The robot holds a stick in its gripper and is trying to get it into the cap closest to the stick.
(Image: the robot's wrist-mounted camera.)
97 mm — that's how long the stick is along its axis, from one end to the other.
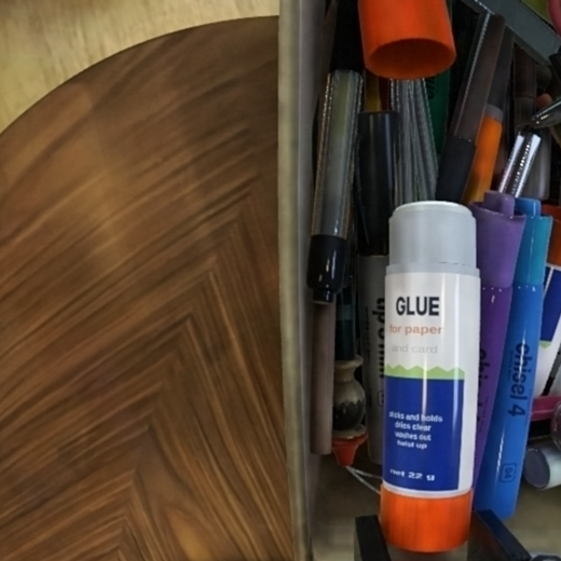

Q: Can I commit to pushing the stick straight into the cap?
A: Not yet. Tilt the stick's tail end 4 degrees right, pivoting on its leading end. Then slide it straight in.
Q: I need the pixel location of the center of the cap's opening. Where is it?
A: (410, 60)
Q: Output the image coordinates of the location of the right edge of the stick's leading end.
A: (471, 210)
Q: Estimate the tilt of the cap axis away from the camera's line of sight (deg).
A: 58
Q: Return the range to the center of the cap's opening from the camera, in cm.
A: 18.0 cm
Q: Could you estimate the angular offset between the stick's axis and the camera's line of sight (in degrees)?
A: 75
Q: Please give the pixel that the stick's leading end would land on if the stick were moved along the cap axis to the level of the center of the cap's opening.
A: (410, 59)
